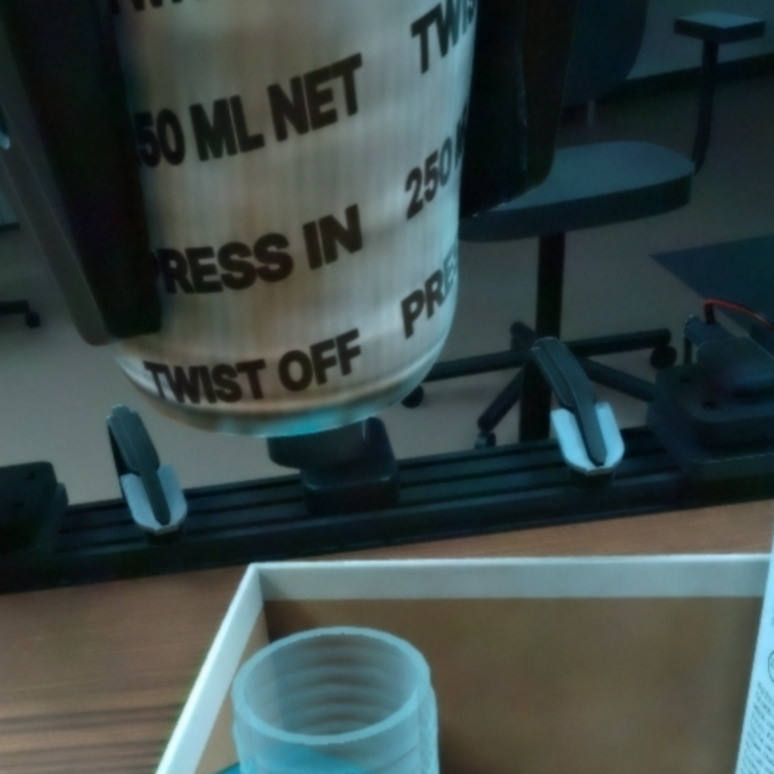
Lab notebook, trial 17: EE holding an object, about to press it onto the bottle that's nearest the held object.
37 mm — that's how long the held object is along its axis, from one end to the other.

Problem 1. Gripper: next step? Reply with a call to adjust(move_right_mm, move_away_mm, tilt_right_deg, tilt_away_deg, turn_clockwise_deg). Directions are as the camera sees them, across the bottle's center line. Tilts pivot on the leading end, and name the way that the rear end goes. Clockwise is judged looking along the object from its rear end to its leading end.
adjust(1.2, -2.9, -4, 11, 0)
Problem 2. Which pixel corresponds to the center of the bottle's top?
(329, 681)
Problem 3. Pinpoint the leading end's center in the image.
(281, 353)
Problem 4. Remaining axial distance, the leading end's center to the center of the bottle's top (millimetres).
37.9 mm
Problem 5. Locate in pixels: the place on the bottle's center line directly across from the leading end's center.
(294, 361)
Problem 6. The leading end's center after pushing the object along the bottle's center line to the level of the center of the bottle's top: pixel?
(317, 668)
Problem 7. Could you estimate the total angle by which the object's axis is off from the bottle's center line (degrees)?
11.4
